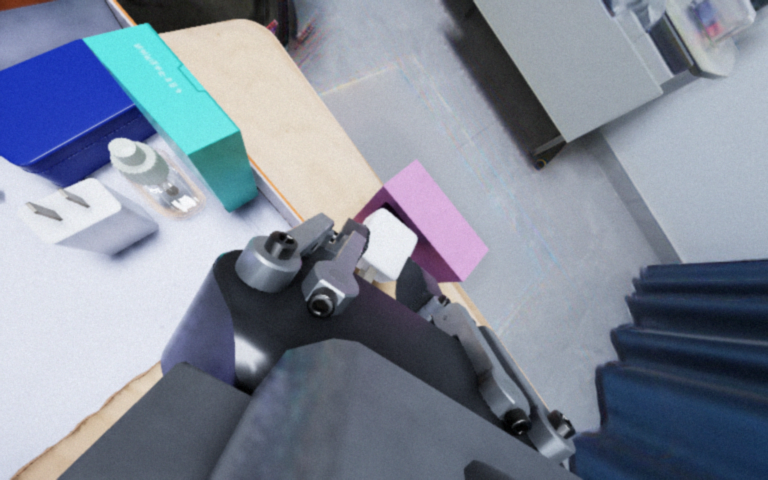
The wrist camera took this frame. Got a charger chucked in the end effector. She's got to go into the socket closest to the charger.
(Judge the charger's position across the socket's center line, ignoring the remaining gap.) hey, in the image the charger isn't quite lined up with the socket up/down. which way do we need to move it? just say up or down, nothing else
down

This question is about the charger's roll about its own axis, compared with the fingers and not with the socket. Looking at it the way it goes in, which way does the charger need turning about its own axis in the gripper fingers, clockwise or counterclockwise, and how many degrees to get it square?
6.6° counterclockwise

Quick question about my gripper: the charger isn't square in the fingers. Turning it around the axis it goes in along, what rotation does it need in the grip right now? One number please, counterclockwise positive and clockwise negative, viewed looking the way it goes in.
6.6°

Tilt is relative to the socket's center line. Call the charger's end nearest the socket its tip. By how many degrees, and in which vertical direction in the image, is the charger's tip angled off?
15.9° up

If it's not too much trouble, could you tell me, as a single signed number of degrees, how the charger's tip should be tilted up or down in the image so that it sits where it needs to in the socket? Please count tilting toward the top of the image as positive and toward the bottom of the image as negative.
-15.9°

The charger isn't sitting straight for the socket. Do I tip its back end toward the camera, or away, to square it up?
Away

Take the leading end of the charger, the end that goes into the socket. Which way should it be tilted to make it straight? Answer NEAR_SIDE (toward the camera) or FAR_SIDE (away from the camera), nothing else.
NEAR_SIDE

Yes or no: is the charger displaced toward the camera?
Yes

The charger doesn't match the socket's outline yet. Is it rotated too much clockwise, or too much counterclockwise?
It's rotated too much clockwise.
